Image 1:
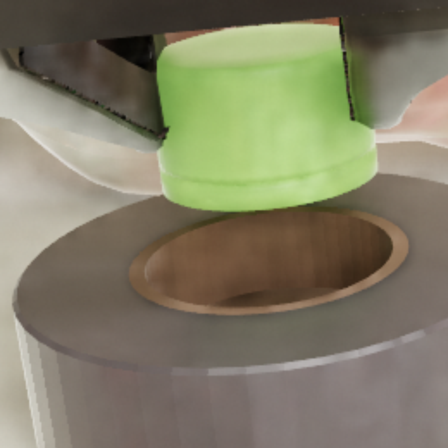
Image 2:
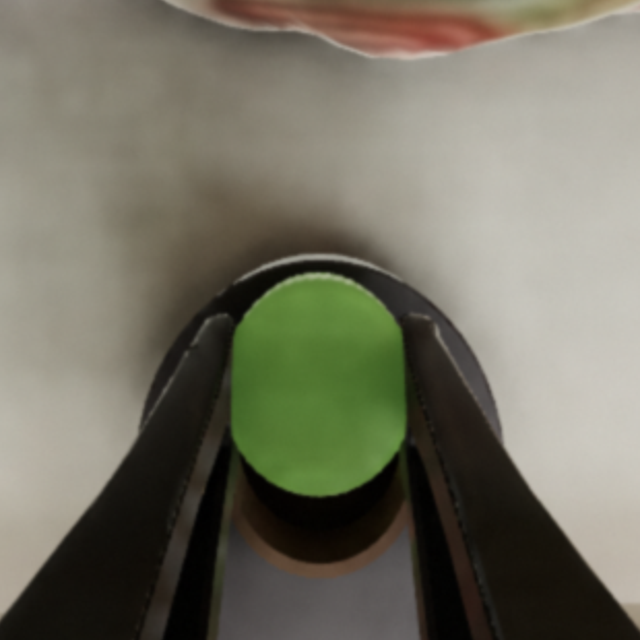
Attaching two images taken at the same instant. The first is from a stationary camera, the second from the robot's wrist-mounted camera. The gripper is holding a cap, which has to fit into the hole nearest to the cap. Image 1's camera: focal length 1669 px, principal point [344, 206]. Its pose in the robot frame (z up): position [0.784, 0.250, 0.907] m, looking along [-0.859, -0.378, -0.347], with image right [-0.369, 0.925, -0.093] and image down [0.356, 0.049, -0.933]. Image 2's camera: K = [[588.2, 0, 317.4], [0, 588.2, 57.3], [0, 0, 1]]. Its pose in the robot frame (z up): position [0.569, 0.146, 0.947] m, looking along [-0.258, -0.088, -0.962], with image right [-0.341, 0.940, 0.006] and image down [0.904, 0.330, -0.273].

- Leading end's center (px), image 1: [270, 179]
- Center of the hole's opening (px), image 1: [268, 256]
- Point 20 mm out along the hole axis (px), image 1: [251, 108]
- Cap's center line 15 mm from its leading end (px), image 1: [258, 73]
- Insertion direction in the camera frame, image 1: [0.09, 0.93, 0.35]
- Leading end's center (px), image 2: [318, 361]
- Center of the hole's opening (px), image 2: [320, 455]
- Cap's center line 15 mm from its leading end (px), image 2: [318, 378]
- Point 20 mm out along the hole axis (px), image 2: [322, 507]
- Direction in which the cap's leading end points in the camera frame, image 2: [0.00, 0.32, 0.95]
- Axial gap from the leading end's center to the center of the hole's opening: 4.7 mm
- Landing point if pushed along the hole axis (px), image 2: [318, 355]
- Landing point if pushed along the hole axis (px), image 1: [274, 212]
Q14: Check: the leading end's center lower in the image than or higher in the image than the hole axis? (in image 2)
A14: Higher
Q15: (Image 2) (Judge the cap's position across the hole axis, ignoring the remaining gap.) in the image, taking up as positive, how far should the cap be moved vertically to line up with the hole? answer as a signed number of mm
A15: -16.1 mm
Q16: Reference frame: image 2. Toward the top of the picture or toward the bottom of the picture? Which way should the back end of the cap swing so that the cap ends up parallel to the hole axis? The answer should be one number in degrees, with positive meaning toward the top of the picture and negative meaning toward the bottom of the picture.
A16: -3
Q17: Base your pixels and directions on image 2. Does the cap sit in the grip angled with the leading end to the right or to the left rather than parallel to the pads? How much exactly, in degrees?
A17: 0 degrees
